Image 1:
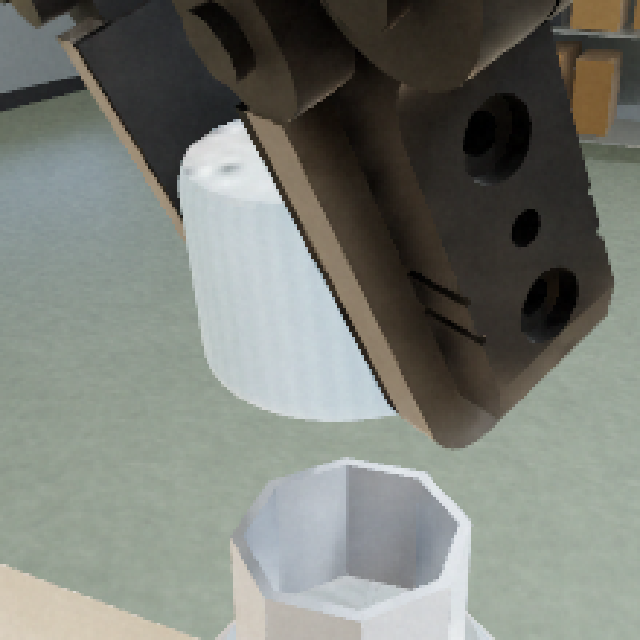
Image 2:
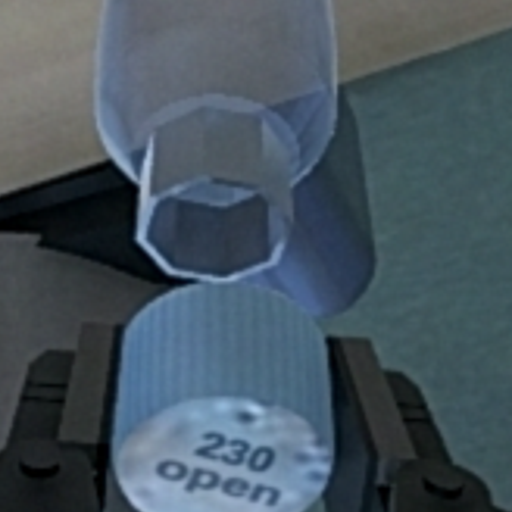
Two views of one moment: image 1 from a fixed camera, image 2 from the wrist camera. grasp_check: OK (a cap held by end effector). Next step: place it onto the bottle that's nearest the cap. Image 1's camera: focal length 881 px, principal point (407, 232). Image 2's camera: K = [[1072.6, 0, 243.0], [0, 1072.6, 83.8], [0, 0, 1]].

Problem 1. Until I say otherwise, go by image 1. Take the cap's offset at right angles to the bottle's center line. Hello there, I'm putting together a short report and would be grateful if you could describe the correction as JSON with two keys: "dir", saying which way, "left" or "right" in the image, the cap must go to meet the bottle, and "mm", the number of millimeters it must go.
{"dir": "left", "mm": 1}

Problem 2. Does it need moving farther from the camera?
No.

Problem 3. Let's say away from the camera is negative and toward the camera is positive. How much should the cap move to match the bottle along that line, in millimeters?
+3 mm

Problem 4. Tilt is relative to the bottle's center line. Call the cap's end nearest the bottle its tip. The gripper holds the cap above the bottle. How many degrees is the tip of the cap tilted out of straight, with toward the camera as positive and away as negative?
-4°

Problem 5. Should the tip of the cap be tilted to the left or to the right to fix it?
The tip should be tilted to the left.
